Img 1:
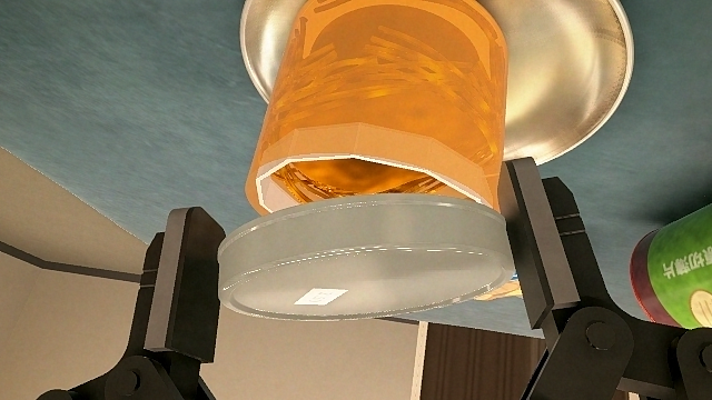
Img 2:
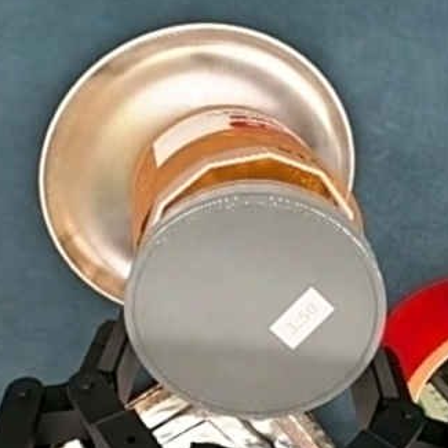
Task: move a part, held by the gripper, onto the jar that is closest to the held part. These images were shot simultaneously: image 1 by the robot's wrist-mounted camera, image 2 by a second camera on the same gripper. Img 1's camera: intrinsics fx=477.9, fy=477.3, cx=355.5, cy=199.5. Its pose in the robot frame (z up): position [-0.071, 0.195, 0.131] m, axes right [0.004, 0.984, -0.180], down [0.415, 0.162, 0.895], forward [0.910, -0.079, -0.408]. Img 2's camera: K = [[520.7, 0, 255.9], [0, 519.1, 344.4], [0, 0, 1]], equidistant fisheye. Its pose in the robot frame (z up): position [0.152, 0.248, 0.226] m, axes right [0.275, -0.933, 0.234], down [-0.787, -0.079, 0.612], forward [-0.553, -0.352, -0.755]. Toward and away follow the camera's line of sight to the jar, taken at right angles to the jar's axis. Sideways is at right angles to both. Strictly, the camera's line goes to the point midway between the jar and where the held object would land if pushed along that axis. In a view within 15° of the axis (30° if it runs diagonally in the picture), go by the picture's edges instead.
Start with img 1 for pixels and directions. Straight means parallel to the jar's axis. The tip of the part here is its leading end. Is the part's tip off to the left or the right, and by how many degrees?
The left, 15°

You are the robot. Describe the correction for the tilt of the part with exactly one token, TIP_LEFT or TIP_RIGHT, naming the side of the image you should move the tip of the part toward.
TIP_RIGHT

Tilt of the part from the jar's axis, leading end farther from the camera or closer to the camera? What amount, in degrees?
0°

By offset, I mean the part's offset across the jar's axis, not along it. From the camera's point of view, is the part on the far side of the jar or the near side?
The near side

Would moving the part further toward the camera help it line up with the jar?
No
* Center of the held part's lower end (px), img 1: [363, 251]
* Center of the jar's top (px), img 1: [369, 216]
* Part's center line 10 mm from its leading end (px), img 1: [367, 284]
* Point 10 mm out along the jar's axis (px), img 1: [364, 244]
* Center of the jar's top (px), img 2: [253, 258]
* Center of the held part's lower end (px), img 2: [255, 301]
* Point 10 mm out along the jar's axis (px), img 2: [259, 273]
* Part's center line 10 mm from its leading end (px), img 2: [254, 316]
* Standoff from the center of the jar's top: 15.2 mm
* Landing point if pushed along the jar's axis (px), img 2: [245, 278]
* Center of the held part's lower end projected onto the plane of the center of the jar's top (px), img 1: [372, 206]

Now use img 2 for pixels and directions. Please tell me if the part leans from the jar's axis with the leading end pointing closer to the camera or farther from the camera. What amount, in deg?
10° farther

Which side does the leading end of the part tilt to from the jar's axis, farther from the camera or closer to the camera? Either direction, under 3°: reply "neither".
Farther

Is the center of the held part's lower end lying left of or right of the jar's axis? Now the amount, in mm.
5.4 mm left

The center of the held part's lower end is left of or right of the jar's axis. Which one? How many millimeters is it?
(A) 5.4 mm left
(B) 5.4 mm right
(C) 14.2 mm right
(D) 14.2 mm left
A
